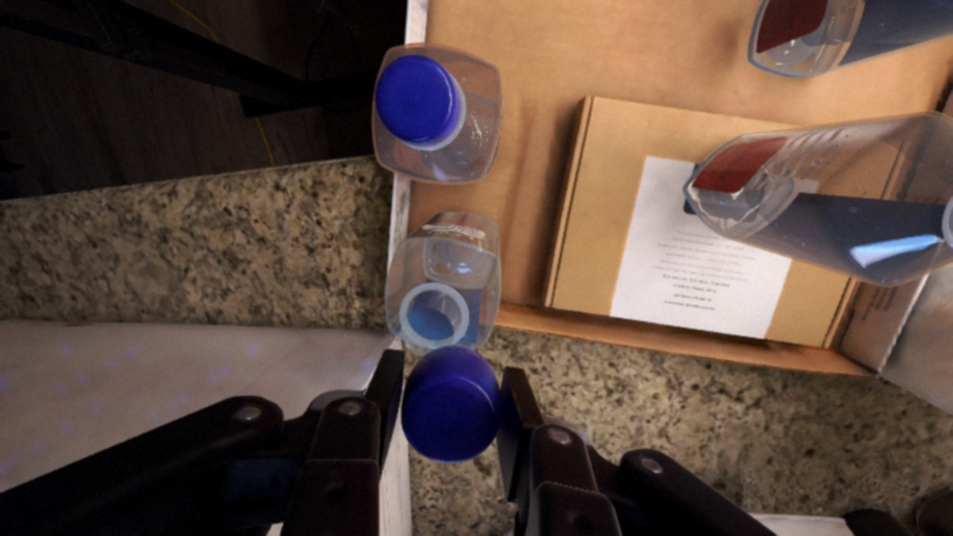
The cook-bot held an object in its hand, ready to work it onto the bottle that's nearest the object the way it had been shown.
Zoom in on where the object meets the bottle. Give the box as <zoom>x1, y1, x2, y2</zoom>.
<zoom>400, 280, 590, 470</zoom>
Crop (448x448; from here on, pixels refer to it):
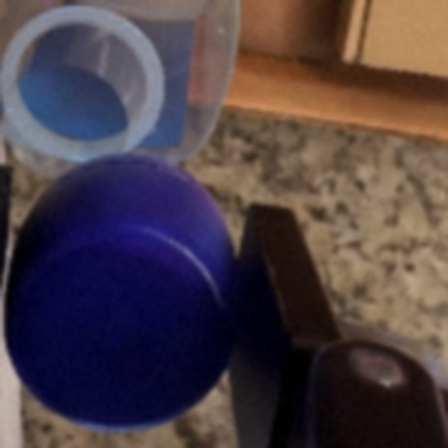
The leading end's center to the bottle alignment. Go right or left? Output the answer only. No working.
Left
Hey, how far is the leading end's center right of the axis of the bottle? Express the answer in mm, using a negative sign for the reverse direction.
15
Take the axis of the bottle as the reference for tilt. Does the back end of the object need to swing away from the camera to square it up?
Yes
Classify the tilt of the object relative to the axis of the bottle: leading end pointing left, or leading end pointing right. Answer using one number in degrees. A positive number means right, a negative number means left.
-3
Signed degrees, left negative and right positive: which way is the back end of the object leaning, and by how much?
+3°
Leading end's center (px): [125, 247]
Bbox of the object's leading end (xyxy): [23, 150, 228, 340]
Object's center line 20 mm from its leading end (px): [121, 325]
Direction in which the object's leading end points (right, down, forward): [-0.03, -0.19, 0.98]
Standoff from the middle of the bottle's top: 32 mm
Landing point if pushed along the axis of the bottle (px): [145, 148]
